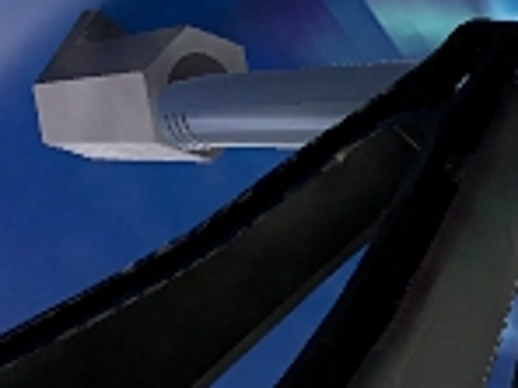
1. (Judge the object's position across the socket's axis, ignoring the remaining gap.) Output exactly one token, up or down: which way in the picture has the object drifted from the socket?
down
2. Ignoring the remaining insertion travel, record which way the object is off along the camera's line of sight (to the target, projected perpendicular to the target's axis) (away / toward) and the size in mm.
Toward, 4.2 mm
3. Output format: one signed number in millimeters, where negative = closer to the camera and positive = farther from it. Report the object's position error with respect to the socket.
-4.2
